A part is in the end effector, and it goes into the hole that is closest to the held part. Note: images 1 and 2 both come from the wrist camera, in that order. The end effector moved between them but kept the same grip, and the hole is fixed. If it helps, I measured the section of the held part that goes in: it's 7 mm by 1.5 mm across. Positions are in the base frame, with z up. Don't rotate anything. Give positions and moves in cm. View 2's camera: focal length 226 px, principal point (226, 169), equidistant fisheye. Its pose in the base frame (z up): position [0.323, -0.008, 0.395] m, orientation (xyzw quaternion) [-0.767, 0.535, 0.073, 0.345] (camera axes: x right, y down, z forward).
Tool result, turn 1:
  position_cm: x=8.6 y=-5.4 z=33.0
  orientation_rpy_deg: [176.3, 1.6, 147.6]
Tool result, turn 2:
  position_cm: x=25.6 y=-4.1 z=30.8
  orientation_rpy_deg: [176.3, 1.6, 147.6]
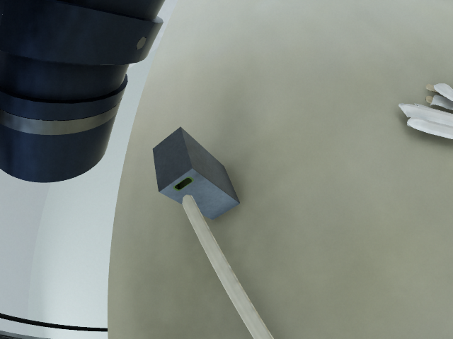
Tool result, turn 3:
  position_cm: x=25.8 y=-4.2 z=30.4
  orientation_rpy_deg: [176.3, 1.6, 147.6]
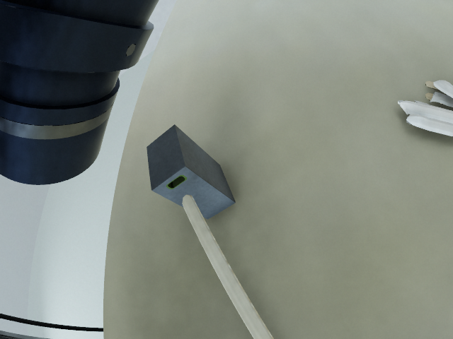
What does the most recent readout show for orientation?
[176.3, 1.6, 147.6]
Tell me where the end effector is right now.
x=25.8 y=-4.2 z=30.4
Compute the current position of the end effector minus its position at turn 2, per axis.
x=0.2 y=-0.1 z=-0.4
